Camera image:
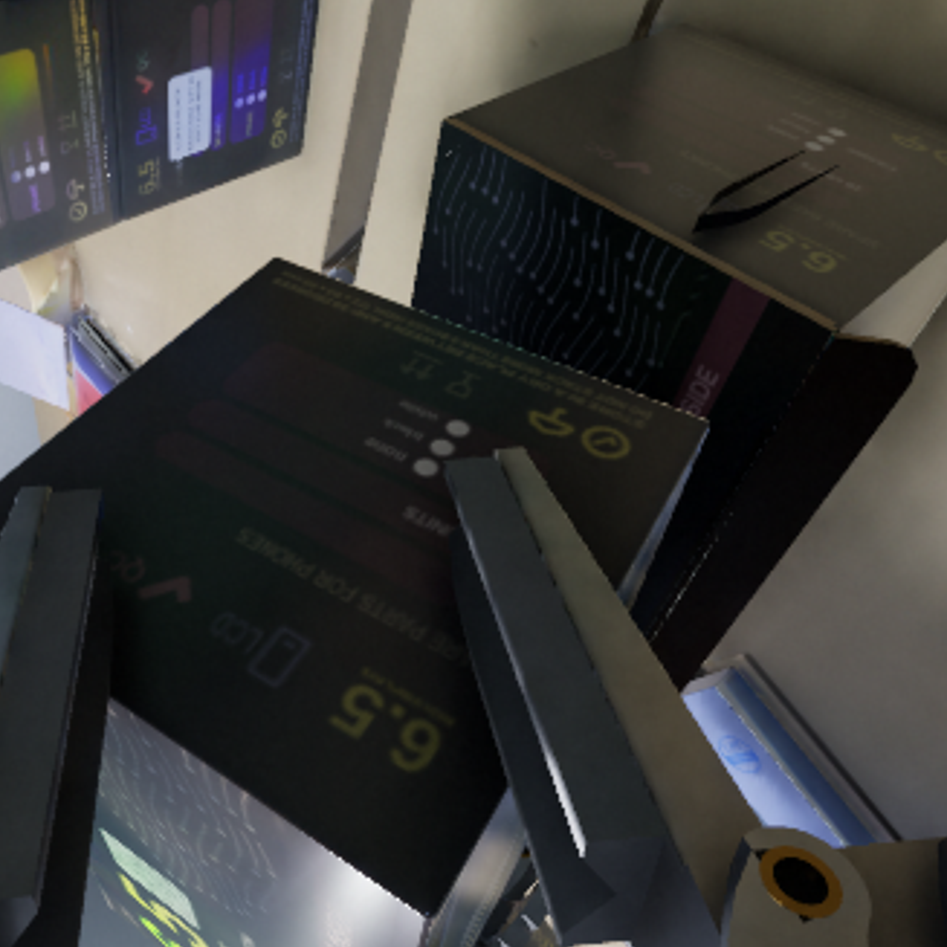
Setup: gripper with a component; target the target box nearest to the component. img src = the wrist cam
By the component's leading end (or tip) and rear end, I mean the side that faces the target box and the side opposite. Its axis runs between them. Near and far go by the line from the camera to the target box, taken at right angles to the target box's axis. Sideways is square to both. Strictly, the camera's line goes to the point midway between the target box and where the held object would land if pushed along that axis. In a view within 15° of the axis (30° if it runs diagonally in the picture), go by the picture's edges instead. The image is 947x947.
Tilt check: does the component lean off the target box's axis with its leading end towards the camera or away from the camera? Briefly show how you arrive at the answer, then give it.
If it were straight, the component would be seen about 60° from end-on
It's seen about 57° from end-on
Its rear end leans 60 - 57 = 3° towards the camera, so its leading end points away from the camera
=> Away
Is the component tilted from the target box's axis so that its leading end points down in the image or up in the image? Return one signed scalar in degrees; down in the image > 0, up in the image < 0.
-15
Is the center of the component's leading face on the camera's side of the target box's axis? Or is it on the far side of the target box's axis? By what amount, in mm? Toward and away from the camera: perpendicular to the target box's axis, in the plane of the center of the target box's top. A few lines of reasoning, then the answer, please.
Leading end at [433, 585], target box at [517, 493]
Gap along the axis ≈ 29.0 mm
Pushed straight on, it lands at [505, 532]
Its miss has a component of 33.4 px away from the camera
Scale that way ≈ 2.2 px/mm
Offset = 33.4 / 2.2 = 15.2 mm
=> Far side, 15.2 mm
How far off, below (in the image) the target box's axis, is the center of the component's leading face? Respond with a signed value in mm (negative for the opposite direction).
6.7
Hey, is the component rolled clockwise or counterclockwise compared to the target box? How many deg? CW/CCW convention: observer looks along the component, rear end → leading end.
Counterclockwise, 4°
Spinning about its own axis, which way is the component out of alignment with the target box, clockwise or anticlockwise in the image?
It's out anticlockwise.
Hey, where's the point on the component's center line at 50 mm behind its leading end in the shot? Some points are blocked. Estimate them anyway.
[329, 730]
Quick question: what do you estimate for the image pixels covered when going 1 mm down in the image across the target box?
3.8
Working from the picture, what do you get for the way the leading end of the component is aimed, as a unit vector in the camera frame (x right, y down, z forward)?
[0.57, -0.61, 0.55]
